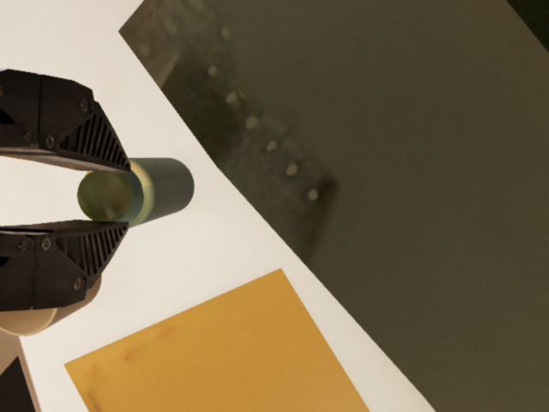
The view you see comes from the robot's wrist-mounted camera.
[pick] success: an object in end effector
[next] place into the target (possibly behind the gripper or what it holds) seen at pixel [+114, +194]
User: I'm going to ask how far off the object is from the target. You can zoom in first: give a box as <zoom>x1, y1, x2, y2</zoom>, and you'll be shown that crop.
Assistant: <zoom>30, 140, 150, 260</zoom>
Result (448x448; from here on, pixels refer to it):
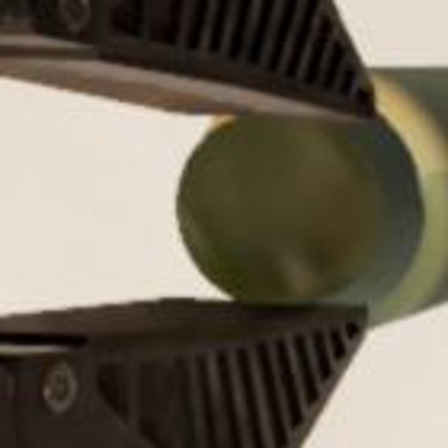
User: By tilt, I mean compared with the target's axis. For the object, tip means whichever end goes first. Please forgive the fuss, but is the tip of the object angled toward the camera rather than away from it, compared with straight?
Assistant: No
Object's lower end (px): (293, 207)
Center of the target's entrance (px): (313, 204)
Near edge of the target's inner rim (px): (422, 186)
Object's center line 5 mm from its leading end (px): (274, 210)
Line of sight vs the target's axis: 32°
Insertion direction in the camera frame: [0.16, -0.12, 0.98]
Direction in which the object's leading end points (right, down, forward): [0.10, -0.11, 0.99]
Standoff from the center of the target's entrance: 0.44 cm
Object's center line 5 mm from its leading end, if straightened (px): (272, 211)
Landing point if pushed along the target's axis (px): (312, 204)
